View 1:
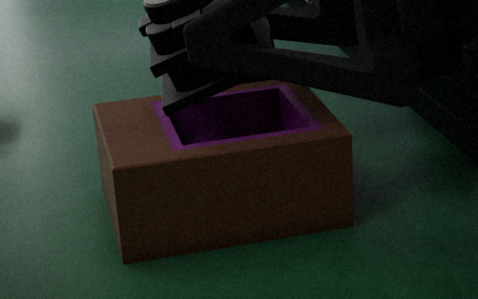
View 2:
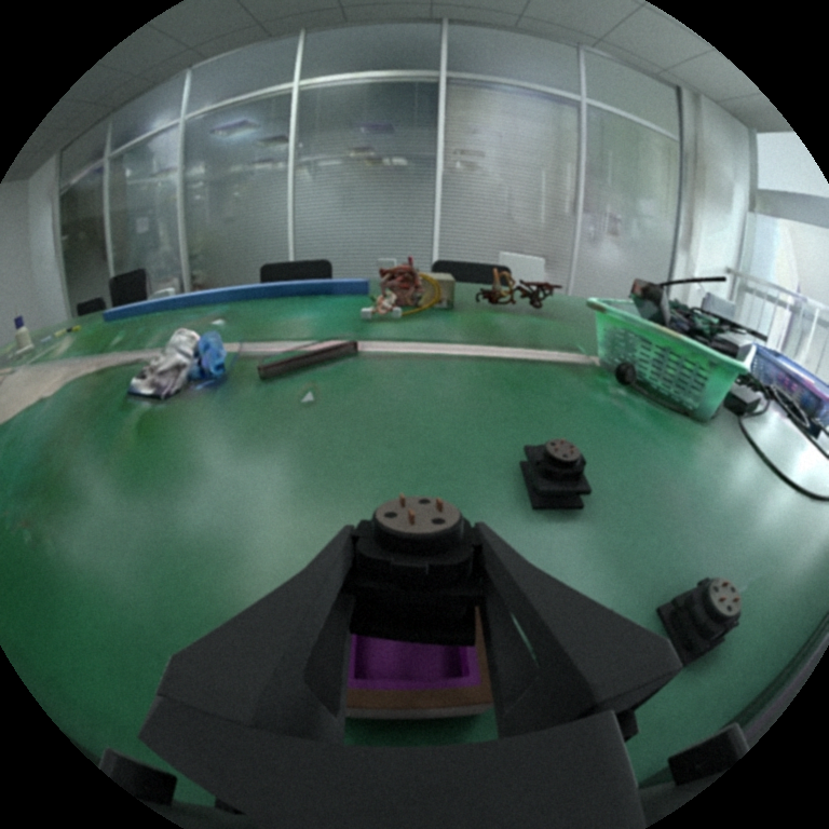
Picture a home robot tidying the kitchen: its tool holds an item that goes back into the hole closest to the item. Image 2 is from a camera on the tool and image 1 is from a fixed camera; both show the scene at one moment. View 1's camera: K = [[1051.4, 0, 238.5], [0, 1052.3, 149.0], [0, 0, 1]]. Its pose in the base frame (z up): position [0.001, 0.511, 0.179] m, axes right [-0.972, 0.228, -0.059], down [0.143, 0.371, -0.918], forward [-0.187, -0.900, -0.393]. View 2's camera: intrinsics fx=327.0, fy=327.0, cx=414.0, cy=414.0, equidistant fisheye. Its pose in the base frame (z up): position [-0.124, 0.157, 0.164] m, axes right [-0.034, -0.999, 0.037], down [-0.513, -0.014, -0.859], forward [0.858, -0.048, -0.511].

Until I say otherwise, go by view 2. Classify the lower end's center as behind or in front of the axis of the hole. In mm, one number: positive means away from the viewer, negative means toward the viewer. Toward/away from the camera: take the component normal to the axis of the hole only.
4
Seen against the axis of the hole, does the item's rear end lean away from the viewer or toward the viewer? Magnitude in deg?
Away, 22 degrees
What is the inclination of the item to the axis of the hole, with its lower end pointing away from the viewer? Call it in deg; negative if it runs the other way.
-22
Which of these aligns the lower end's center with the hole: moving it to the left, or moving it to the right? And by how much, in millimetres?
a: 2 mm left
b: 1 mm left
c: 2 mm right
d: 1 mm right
a
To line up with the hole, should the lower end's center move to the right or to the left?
Left
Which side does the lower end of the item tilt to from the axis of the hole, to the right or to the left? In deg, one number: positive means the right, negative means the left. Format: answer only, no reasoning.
3
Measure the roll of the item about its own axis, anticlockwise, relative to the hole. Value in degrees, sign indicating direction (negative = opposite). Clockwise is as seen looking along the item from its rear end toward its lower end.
-10
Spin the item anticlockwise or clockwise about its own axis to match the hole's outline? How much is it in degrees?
Anticlockwise, 10 degrees
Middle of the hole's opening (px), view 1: (233, 114)
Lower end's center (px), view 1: (219, 68)
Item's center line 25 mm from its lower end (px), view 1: (190, 10)
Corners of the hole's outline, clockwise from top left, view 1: (162, 103), (278, 87), (310, 126), (182, 145)
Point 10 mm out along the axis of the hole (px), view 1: (231, 89)
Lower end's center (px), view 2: (416, 598)
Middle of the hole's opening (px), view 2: (407, 625)
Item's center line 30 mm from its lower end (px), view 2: (417, 528)
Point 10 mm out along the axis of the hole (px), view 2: (408, 615)
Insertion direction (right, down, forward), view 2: [-0.04, 0.86, 0.51]
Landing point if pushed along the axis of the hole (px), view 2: (414, 617)
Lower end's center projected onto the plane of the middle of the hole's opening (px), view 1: (223, 113)
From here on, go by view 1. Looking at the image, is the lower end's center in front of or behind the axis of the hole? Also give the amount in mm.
Behind, 2 mm
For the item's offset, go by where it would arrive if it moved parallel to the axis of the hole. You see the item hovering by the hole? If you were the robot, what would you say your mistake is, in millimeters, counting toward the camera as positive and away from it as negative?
-2 mm
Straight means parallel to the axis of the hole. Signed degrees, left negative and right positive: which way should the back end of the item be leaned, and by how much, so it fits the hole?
+21°
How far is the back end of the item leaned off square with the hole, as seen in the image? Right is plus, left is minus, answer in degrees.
-21°
